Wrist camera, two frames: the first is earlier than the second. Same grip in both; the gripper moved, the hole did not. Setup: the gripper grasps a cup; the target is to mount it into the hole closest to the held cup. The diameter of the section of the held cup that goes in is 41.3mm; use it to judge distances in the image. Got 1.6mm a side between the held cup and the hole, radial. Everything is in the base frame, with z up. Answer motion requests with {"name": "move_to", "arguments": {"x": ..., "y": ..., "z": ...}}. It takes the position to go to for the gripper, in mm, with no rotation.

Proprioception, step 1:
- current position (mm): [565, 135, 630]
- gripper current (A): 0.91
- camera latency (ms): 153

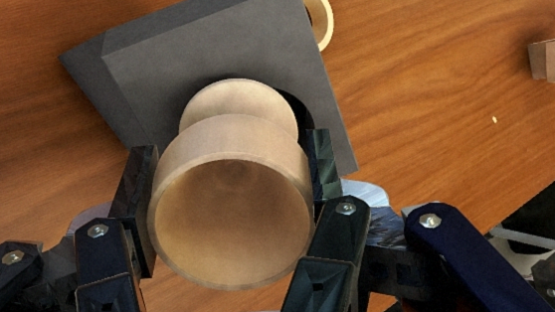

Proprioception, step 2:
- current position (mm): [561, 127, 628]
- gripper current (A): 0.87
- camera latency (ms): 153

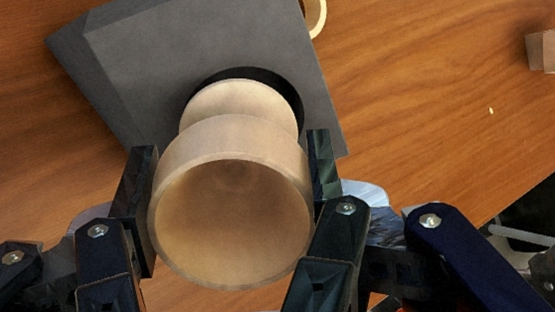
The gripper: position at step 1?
[565, 135, 630]
